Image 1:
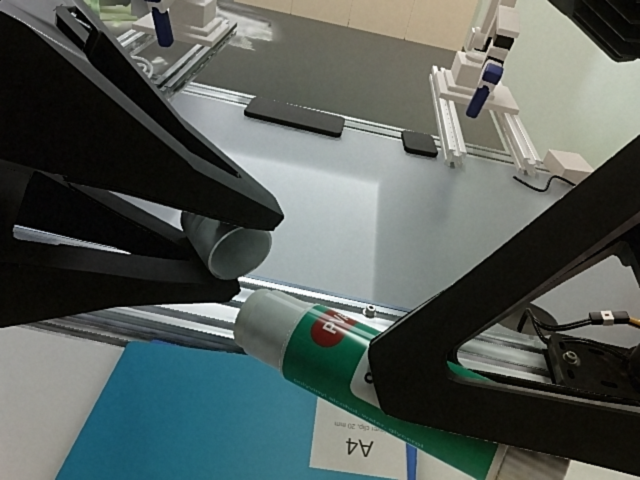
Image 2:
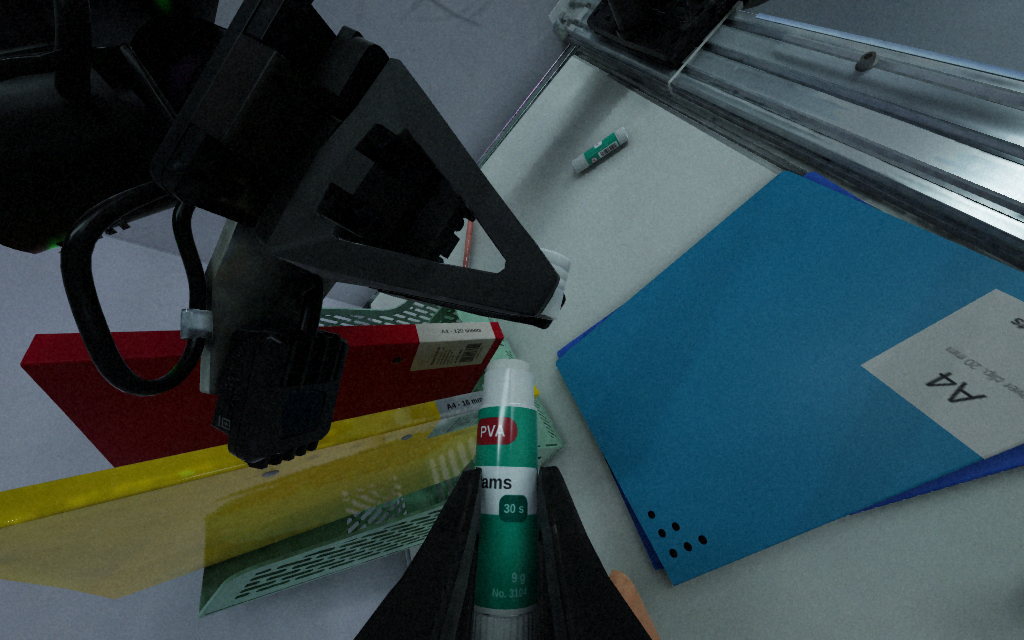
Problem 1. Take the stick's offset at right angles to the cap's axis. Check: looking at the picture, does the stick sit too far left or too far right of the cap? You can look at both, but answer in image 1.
Too far left

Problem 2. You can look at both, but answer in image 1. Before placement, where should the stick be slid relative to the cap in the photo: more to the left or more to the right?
It should be slid more to the right.

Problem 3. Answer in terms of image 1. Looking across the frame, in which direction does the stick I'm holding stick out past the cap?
To the left.

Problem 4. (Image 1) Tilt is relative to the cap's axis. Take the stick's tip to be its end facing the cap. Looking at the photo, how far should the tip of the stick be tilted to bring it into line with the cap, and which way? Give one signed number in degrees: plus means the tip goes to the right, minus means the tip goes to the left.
26°

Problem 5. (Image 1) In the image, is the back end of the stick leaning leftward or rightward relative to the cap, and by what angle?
Rightward, 26°
